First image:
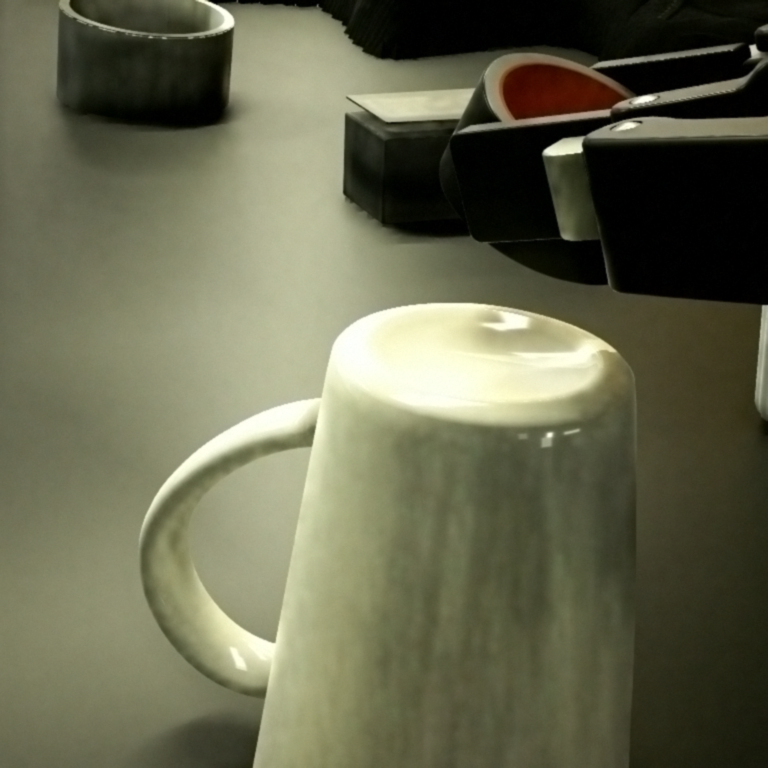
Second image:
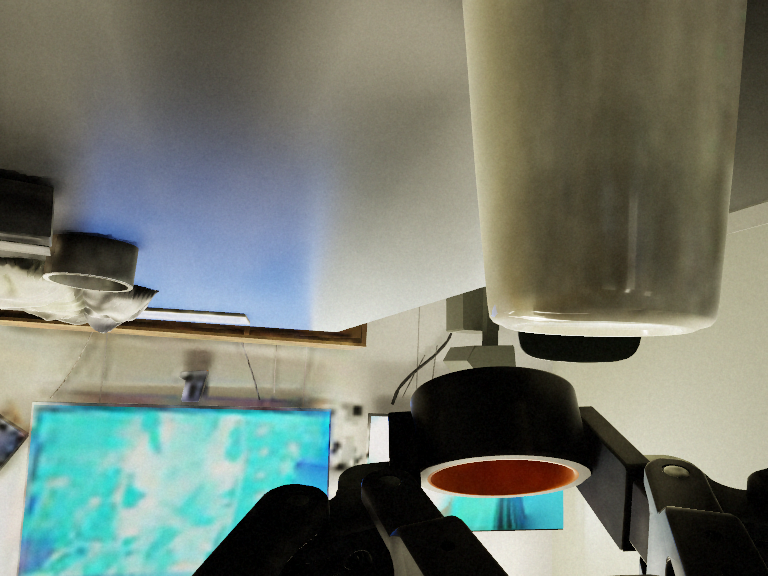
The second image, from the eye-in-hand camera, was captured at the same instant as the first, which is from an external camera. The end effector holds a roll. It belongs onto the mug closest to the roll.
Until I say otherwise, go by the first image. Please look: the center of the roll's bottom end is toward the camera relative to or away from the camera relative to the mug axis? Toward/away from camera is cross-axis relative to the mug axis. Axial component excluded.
away
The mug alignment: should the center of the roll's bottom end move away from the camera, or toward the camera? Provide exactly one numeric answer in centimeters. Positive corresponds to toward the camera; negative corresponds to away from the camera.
2.7
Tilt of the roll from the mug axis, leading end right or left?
left
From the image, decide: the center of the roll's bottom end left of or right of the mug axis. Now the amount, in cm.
right, 0.8 cm
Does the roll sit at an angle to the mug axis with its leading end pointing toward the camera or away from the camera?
away
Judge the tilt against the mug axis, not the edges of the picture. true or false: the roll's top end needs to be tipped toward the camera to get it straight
false
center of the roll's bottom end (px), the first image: [541, 210]
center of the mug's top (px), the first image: [484, 350]
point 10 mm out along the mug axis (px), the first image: [489, 303]
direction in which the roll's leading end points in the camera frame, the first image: [-0.39, 0.70, 0.60]
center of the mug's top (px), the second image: [595, 329]
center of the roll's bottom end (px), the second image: [491, 398]
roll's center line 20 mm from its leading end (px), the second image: [497, 468]
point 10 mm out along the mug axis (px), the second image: [595, 365]
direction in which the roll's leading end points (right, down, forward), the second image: [0.01, -0.84, 0.54]
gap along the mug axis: 2.1 cm
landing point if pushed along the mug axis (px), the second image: [492, 326]
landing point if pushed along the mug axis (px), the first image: [529, 305]
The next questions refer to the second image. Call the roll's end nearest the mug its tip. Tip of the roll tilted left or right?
Left
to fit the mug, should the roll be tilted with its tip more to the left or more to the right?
right
